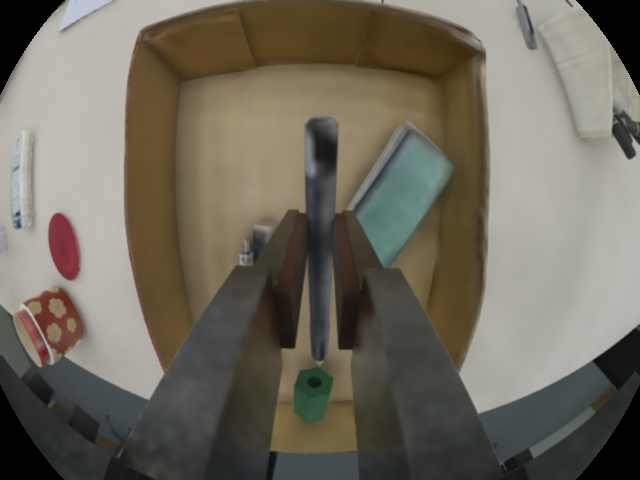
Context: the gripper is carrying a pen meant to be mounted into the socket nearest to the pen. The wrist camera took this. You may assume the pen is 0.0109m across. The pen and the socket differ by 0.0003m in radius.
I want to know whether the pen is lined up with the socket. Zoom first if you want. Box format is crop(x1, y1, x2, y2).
crop(280, 320, 380, 420)
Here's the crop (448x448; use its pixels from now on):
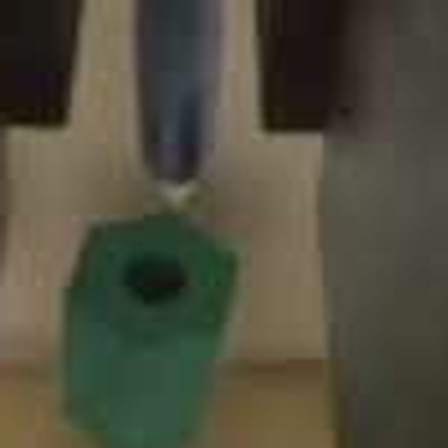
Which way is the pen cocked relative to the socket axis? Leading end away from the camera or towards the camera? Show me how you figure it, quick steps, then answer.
If it were straight, the pen would be seen about 36° from end-on
It's seen about 22° from end-on
Its rear end leans 36 - 22 = 14° towards the camera, so its leading end points away from the camera
Answer: Away
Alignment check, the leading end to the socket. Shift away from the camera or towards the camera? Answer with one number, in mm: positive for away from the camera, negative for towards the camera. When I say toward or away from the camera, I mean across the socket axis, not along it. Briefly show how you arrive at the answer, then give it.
Leading end at (176,203), socket at (154,278)
Gap along the axis ≈ 29.5 mm
Pushed straight in, it lands at (162,294)
Its miss has a component of 15.0 px towards the camera
Scale that way ≈ 4.41 px/mm
Offset = 15.0 / 4.41 = 3.4 mm
Answer: 3.4
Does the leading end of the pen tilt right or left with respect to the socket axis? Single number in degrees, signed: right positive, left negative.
3
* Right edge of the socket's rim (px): (185,282)
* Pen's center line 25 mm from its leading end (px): (176,140)
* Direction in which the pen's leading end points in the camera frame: [0.00, 0.78, 0.62]
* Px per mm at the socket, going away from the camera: 4.4
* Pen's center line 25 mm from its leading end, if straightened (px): (190,106)
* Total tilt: 15°
